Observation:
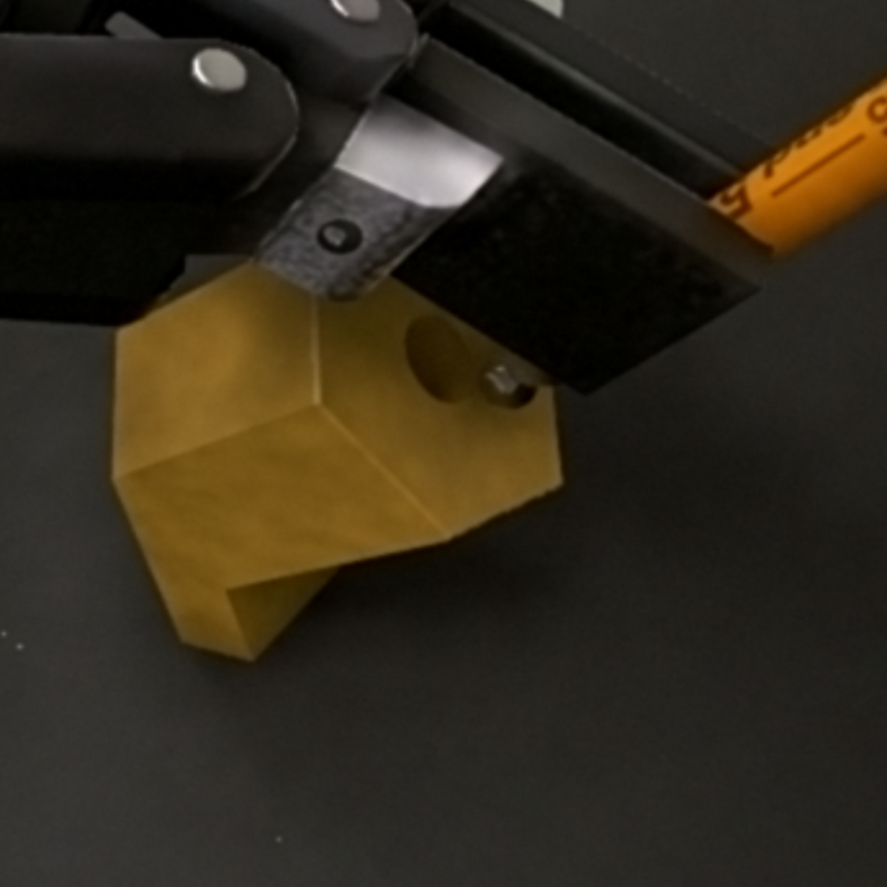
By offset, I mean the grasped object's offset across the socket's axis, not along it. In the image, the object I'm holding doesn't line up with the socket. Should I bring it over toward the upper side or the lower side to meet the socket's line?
upper
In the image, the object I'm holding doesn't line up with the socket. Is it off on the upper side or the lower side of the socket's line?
lower
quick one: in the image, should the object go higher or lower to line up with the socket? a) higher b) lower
a
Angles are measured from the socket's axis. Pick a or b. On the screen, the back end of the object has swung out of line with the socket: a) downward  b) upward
b
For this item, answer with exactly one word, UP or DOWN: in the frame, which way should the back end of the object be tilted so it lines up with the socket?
DOWN
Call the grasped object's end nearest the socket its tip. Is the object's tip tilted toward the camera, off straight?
No.
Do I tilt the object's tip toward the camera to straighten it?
Yes.
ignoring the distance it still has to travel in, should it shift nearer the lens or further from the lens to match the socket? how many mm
nearer the lens, 3.0 mm
